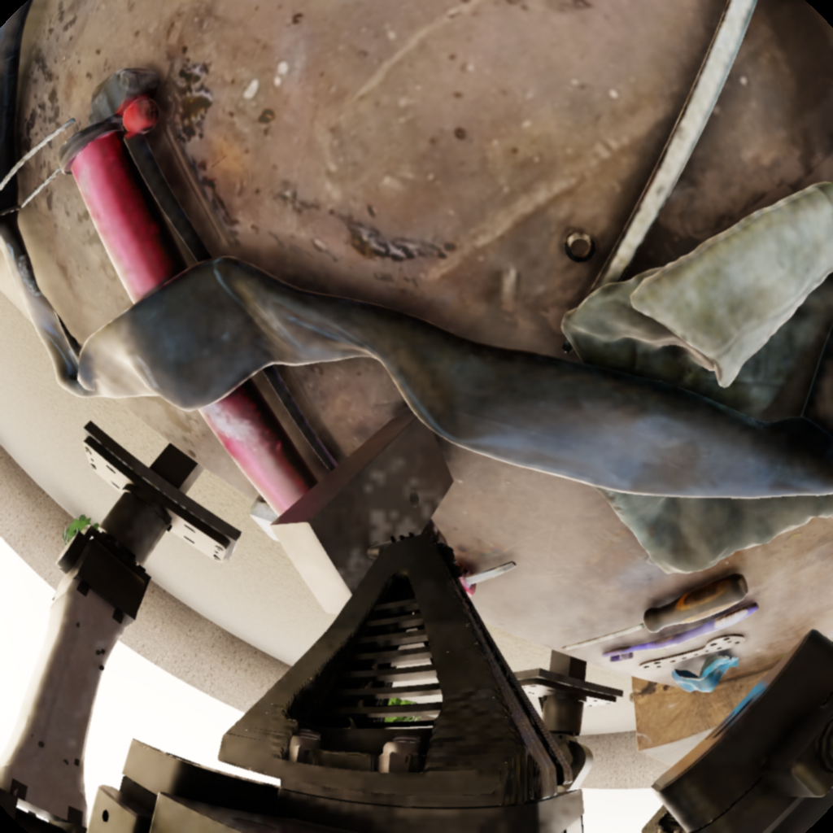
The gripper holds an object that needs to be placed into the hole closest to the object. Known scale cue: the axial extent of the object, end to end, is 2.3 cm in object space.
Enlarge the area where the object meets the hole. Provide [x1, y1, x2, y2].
[320, 500, 420, 600]
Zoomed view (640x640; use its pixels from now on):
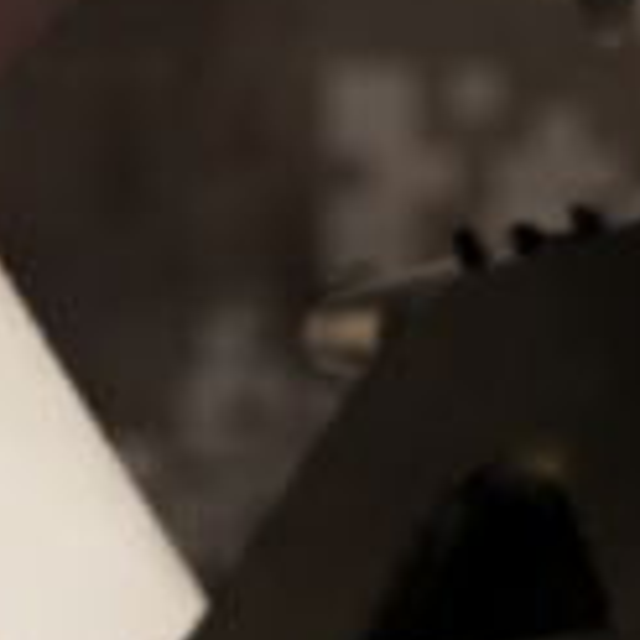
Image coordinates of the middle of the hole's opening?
(353, 329)
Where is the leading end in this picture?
(323, 330)
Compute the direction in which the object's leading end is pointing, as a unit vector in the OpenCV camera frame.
[-0.83, 0.26, 0.49]
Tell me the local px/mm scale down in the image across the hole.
18.6
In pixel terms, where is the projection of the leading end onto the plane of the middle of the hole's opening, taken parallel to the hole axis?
(311, 331)
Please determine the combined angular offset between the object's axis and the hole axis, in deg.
1°
